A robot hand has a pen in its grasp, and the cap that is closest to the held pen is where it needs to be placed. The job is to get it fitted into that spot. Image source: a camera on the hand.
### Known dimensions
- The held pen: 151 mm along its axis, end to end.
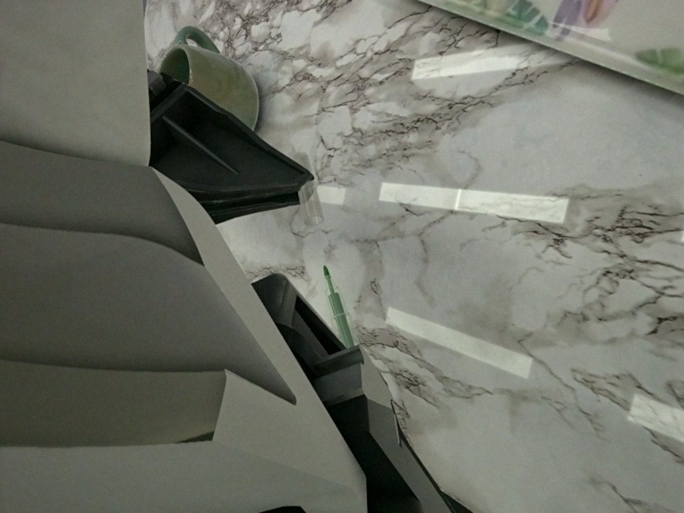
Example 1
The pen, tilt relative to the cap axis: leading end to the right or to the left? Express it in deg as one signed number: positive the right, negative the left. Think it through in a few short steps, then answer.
Leading end at [324, 265]
30 mm back along its center line: [341, 322]
If it were straight, that would be at [337, 323]
The difference has a component of 4.9 px to the right
At about 2.16 px/mm, that's 4.9 / 2.16 = 2.3 mm
Its back end leans asin(2.3 / 30) = 4° that way, so its leading end points to the left
=> -4

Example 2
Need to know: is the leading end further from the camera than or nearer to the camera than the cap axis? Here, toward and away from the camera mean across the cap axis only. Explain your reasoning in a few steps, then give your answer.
Leading end at [324, 265], cap at [314, 220]
Gap along the axis ≈ 22.1 mm
Pushed straight in, it lands at [315, 226]
Its miss has a component of 6.2 px further from the camera
Scale that way ≈ 0.96 px/mm
Offset = 6.2 / 0.96 = 6.5 mm
=> Further
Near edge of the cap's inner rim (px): [313, 216]
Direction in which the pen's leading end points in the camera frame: [-0.29, -0.87, 0.39]
